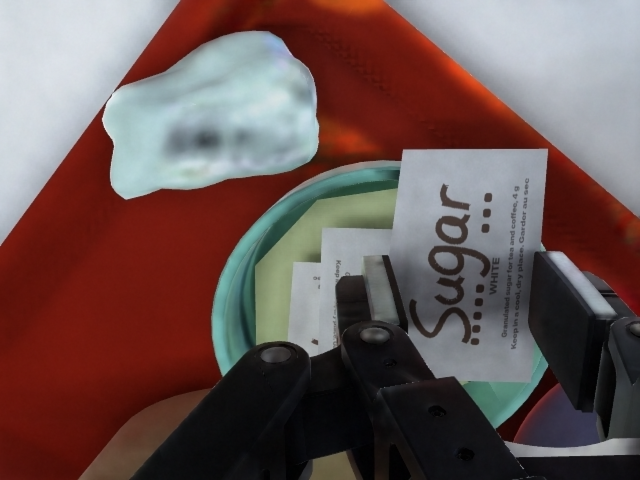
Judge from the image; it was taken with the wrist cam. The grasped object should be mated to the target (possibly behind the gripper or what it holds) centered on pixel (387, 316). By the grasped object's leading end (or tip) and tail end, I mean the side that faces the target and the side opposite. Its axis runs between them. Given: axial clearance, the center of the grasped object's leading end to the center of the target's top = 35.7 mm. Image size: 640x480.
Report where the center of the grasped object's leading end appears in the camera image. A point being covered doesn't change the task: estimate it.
[462, 274]

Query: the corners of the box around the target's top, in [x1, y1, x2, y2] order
[336, 249, 442, 377]

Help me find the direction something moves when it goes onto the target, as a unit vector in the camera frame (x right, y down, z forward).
[-0.01, -0.42, 0.91]

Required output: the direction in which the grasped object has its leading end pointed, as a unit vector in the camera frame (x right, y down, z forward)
[-0.01, -0.41, 0.91]

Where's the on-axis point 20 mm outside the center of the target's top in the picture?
[394, 351]

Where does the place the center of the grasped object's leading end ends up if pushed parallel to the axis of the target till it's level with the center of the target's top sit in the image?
[437, 218]

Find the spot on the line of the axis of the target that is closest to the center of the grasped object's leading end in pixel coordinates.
[400, 385]

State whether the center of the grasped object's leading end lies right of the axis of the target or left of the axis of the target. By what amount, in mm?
right, 23.3 mm

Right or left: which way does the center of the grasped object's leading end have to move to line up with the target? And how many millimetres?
left, 23.3 mm

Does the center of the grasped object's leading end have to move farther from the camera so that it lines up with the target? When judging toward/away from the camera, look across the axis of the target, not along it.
yes

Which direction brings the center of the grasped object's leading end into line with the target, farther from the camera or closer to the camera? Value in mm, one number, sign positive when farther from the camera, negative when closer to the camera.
+27.7

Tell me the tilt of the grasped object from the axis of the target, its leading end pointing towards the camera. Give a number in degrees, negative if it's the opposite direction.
-1

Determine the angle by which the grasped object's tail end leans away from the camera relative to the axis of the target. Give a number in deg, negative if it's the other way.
-1
